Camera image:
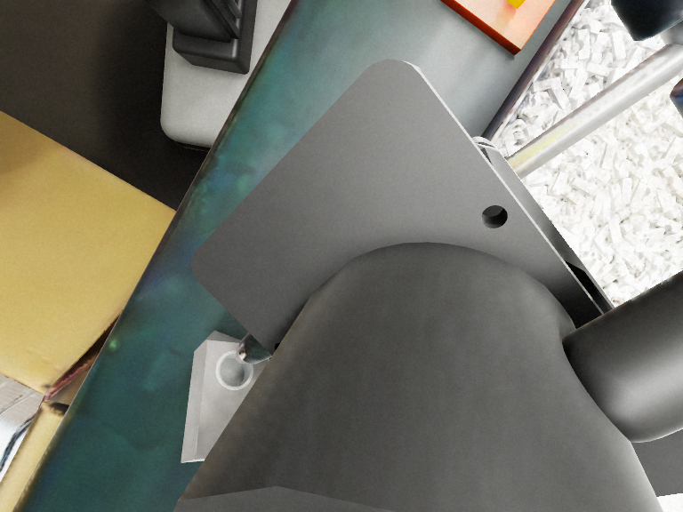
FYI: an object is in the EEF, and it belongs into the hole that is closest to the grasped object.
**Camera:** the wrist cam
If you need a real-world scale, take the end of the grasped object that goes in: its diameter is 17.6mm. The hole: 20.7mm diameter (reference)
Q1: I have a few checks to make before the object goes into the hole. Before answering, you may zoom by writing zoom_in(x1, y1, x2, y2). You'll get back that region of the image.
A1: zoom_in(190, 300, 290, 400)
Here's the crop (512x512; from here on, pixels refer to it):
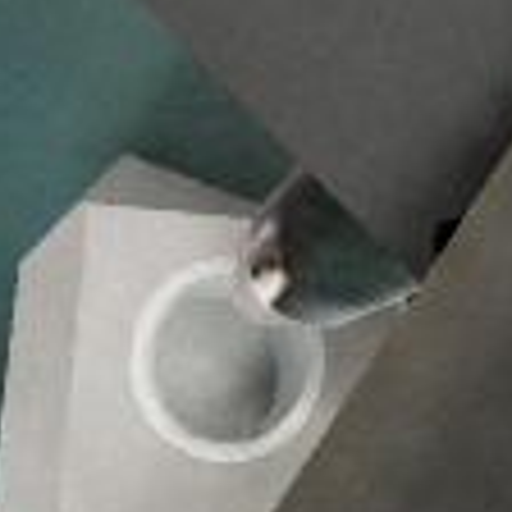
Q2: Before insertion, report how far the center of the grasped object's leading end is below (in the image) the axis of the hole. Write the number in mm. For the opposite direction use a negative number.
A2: -8
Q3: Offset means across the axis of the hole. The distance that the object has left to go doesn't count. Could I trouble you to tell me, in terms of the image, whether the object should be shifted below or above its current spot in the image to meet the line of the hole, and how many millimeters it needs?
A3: Below, 8 mm
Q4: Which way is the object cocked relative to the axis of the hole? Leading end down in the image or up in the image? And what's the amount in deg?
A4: Down, 9°
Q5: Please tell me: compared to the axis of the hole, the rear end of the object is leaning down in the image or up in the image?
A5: Up
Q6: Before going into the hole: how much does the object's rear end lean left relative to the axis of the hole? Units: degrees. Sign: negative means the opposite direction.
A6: -10
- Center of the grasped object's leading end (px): x=262, y=290
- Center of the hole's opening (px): x=230, y=357
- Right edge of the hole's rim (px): x=309, y=371
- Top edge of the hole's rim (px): x=244, y=274
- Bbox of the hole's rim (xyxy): [146, 273, 310, 444]
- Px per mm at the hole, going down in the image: 8.3
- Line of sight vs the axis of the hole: 24°
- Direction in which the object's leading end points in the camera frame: [-0.71, 0.53, 0.47]
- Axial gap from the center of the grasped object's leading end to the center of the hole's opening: 3 mm
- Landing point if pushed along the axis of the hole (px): x=253, y=297
